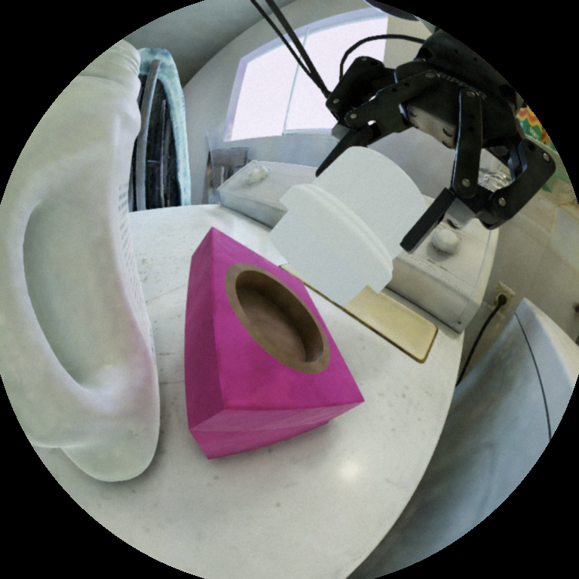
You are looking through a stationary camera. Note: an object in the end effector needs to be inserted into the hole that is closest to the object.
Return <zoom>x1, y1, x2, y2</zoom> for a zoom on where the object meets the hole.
<zoom>200, 70, 510, 380</zoom>
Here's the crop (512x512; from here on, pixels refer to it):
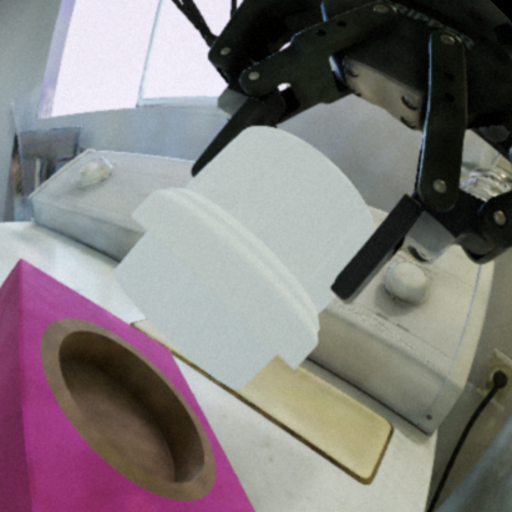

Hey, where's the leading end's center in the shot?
(180, 326)

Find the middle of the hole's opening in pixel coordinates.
(138, 400)

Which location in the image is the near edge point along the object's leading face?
(164, 336)

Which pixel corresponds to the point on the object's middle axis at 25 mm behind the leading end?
(231, 272)

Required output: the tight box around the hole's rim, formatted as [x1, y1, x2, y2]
[59, 331, 204, 482]

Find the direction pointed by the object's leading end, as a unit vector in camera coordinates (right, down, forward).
[-0.66, 0.69, 0.30]

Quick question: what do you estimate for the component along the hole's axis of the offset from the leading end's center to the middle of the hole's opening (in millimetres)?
23

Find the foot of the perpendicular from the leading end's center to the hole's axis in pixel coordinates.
(190, 351)

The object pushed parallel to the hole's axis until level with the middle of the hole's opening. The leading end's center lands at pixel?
(135, 371)

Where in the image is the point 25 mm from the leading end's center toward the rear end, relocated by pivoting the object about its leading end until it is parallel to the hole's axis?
(233, 274)

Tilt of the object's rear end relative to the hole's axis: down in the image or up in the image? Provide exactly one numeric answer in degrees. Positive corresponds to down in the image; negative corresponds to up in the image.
-2

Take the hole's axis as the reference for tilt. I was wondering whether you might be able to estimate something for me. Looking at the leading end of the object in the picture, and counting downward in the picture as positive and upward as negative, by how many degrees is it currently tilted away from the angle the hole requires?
+2°

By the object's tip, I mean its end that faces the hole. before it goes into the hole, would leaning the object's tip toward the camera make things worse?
yes

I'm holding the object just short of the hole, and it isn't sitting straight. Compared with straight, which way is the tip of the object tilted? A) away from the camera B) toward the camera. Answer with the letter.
B

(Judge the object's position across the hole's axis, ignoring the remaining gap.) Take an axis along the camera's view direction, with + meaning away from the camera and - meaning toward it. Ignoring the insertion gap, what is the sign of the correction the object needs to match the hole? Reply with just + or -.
-

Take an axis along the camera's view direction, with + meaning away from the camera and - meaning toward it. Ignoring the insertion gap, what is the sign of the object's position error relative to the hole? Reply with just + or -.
+
